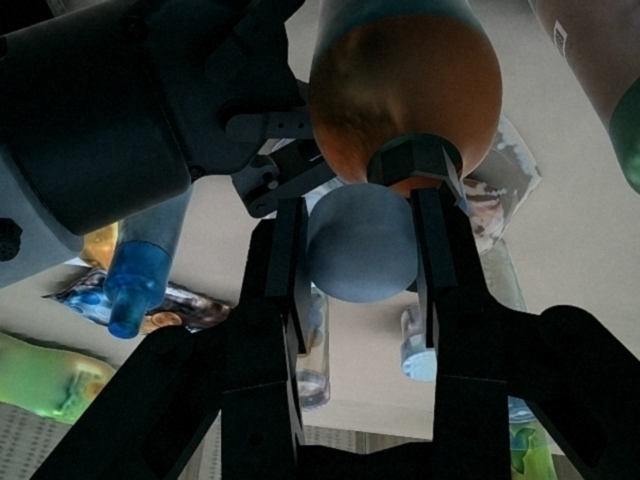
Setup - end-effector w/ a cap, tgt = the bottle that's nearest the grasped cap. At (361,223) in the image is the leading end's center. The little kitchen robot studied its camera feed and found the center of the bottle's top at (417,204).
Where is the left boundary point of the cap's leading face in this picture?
(309,228)
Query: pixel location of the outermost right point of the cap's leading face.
(415,217)
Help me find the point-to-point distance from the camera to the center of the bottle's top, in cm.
16.1 cm
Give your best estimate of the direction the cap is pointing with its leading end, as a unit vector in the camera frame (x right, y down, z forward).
[0.03, -0.69, 0.72]
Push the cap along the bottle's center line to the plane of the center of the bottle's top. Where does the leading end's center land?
(360,214)
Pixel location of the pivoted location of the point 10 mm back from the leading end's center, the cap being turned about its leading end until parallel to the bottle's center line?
(363,249)
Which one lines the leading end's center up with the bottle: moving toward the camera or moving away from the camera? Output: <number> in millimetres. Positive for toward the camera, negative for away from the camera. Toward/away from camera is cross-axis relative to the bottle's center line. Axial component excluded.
1
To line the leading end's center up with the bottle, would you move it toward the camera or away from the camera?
Toward
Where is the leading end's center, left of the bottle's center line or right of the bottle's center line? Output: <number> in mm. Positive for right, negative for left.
-16
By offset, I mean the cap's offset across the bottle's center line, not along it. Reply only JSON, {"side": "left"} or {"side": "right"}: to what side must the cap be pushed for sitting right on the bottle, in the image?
{"side": "right"}
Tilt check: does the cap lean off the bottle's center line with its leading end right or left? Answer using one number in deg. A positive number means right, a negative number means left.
1
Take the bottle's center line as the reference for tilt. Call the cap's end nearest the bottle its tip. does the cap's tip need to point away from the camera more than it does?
no
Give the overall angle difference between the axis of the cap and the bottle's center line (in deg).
3
